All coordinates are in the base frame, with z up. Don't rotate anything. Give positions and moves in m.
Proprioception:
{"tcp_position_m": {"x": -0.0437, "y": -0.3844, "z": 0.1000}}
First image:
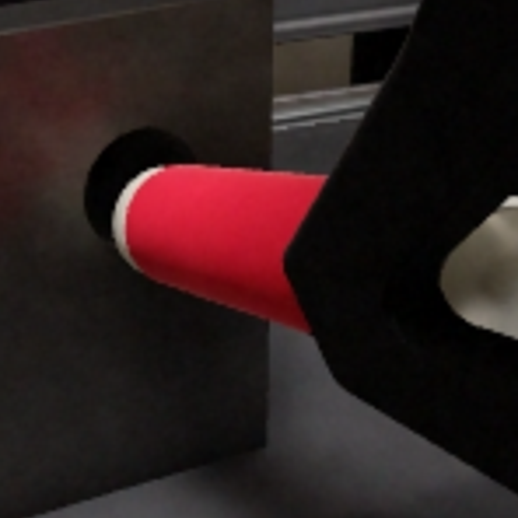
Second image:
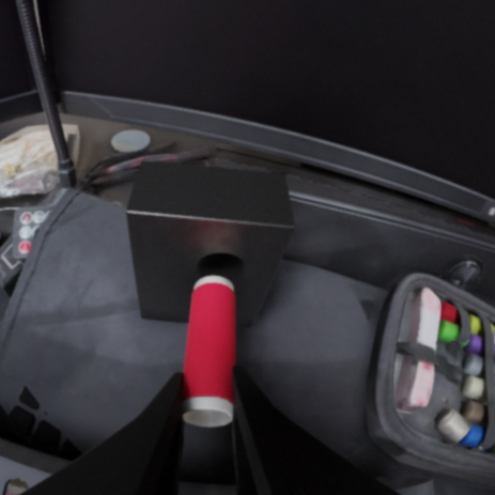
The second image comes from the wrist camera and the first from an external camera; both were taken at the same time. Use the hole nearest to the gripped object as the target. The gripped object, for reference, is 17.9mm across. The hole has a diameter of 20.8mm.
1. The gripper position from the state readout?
{"x": -0.0437, "y": -0.3844, "z": 0.1000}
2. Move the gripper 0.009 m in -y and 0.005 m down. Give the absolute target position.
{"x": -0.0437, "y": -0.3934, "z": 0.0950}
